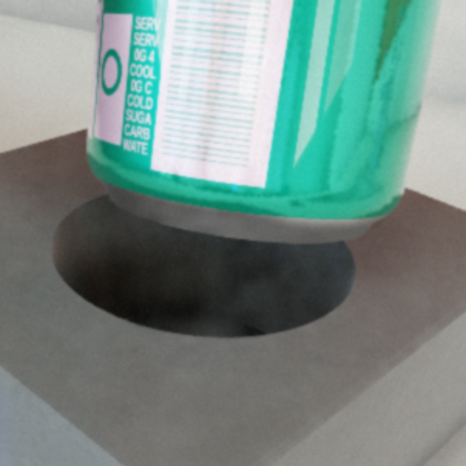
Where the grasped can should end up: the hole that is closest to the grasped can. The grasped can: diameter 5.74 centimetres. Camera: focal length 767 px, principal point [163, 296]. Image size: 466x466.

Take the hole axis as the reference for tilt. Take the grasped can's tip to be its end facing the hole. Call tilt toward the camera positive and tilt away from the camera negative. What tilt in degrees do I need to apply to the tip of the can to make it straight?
-15.7°
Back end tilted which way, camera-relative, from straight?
Away from the camera.
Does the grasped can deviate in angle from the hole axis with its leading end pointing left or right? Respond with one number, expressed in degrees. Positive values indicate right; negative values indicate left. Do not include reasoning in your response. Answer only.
-1.0
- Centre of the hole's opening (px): [203, 247]
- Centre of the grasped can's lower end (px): [236, 212]
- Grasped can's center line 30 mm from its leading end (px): [260, 43]
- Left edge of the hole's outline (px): [54, 231]
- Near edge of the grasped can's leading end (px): [237, 241]
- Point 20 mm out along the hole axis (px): [213, 150]
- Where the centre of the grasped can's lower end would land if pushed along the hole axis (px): [231, 250]
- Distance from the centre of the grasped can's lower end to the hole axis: 6 mm
